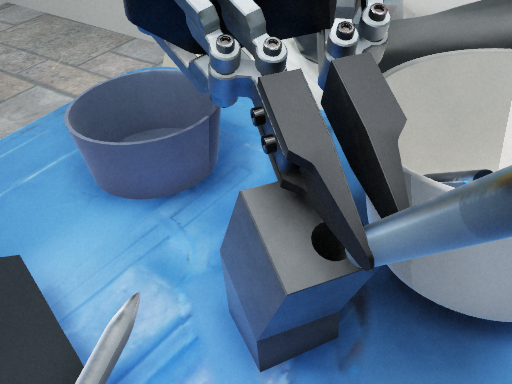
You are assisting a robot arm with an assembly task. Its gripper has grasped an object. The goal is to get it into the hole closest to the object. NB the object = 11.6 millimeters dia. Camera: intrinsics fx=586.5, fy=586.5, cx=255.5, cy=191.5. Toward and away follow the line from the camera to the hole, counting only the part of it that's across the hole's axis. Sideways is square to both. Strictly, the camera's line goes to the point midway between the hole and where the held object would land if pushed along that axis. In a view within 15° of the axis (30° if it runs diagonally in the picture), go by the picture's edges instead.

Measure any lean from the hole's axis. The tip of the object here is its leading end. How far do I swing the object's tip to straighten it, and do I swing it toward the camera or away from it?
17°, toward the camera

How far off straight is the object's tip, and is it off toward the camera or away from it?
17°, away from the camera

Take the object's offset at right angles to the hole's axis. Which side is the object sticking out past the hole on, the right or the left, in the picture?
right

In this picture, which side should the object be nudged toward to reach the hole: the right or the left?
It should be nudged toward the left.
